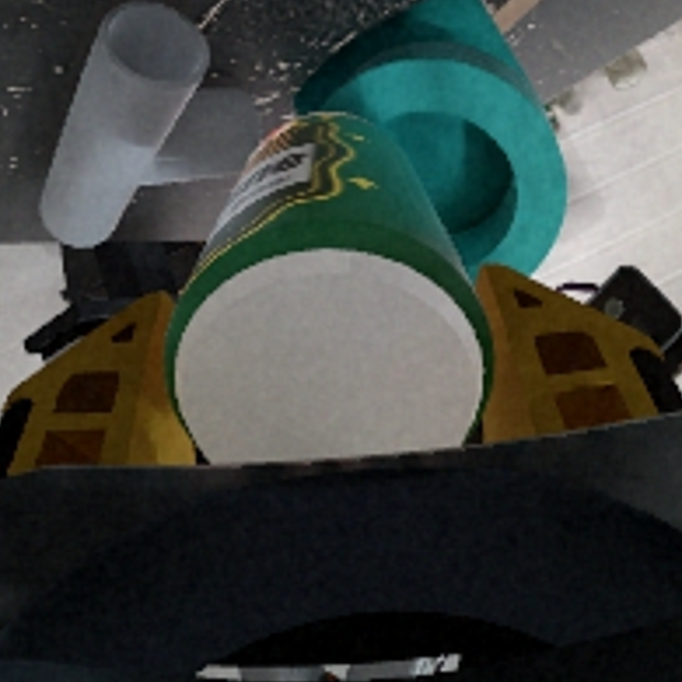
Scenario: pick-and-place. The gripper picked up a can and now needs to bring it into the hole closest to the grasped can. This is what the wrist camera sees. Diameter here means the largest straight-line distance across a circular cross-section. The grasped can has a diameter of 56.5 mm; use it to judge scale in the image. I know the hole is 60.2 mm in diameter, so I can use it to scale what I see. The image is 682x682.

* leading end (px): (329, 189)
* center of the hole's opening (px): (428, 196)
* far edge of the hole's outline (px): (397, 267)
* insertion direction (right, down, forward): [0.22, -0.45, 0.87]
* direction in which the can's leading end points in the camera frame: [-0.01, -0.36, 0.93]
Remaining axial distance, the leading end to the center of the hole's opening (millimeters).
Hard to tell from this far: probably 0 to 14 mm. A closer look would help.
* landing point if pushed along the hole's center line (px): (333, 181)
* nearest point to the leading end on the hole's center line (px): (427, 205)
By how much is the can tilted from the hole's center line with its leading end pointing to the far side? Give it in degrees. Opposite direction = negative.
10
